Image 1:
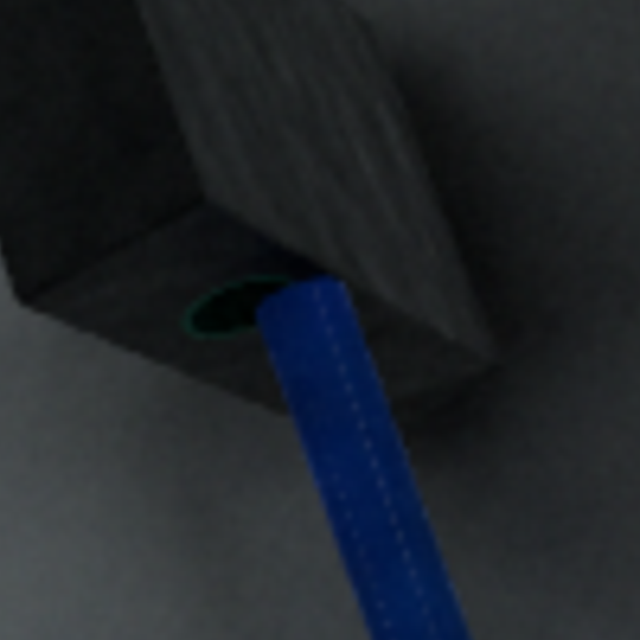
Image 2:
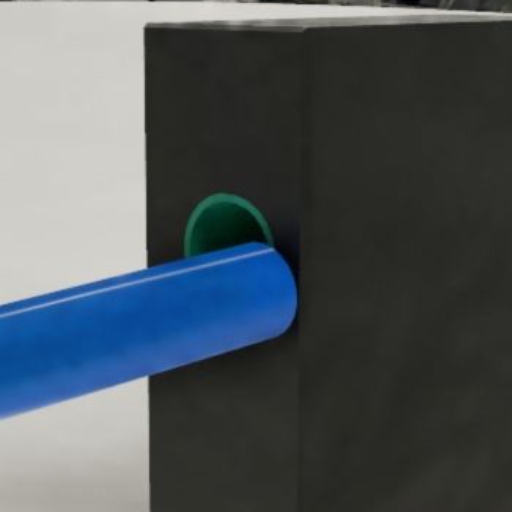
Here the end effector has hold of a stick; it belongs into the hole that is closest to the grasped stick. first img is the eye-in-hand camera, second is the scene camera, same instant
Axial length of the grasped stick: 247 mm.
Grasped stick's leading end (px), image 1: [300, 300]
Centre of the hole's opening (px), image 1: [241, 307]
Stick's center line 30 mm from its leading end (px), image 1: [418, 622]
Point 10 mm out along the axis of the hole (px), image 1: [277, 410]
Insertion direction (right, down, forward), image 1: [-0.35, -0.90, 0.26]
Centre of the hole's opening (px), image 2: [228, 254]
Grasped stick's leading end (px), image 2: [260, 290]
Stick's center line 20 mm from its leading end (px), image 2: [75, 342]
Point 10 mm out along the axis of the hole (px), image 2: [142, 268]
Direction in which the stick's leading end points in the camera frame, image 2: [0.70, -0.26, 0.67]
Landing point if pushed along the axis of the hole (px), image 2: [267, 288]
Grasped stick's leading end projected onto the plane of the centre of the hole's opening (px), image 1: [297, 291]
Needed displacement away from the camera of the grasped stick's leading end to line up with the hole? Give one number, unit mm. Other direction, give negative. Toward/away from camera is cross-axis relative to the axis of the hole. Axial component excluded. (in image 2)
3.7
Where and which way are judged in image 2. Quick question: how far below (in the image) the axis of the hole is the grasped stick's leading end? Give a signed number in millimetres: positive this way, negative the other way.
3.4
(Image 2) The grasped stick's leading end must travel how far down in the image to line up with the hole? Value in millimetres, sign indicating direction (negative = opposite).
-3.4
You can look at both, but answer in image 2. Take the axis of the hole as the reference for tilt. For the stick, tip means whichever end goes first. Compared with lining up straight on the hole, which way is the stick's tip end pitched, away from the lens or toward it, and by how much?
Toward the lens, 2°
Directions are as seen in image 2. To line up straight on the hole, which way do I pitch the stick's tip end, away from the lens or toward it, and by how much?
Away from the lens, 2°
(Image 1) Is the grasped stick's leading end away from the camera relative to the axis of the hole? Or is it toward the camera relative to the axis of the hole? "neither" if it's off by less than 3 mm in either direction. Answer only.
neither
